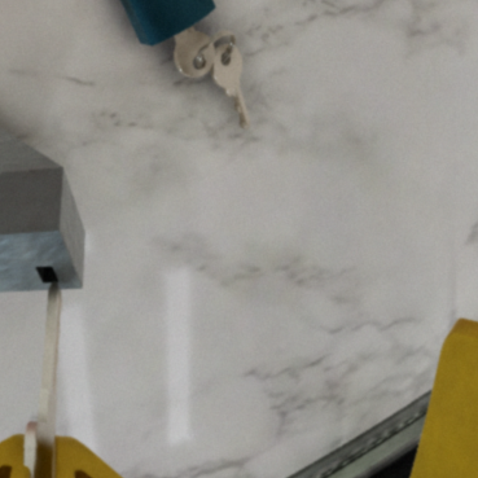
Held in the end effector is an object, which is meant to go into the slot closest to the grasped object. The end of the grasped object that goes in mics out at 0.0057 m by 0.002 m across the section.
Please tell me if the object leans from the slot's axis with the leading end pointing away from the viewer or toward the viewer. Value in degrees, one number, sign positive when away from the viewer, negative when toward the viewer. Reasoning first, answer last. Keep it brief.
If it were straight, the object would be seen about 63° from end-on
It's seen about 66° from end-on
Its back end leans 66 - 63 = 3° away from the viewer, so its leading end points toward the viewer
=> -3
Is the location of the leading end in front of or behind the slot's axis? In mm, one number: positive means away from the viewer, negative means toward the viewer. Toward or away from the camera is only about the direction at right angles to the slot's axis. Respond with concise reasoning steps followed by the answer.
Leading end at (55, 284), slot at (47, 274)
Gap along the axis ≈ 0.9 mm
Pushed straight in, it lands at (56, 280)
Its miss has a component of 5.4 px away from the viewer
Scale that way ≈ 2.17 px/mm
Offset = 5.4 / 2.17 = 2.5 mm
=> 2.5
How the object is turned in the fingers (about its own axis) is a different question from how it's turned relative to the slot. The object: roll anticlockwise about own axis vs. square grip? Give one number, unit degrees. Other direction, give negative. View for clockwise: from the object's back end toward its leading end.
14
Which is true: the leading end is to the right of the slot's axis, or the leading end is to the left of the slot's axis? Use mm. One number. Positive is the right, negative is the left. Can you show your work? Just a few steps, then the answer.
Leading end at (55, 284), slot at (47, 274)
Gap along the axis ≈ 0.9 mm
Pushed straight in, it lands at (56, 280)
Its miss has a component of 9.3 px to the right
Scale that way ≈ 4.77 px/mm
Offset = 9.3 / 4.77 = 1.9 mm
=> 1.9
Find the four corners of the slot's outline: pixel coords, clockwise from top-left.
(34, 266), (51, 266), (59, 282), (43, 283)
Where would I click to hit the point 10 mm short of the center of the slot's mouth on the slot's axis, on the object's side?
(44, 318)
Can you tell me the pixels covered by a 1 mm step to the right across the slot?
4.8
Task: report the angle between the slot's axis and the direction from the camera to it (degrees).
63 degrees
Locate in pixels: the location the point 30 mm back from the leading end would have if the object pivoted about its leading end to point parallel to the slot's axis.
(47, 423)
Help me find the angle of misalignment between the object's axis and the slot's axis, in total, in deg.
3 degrees
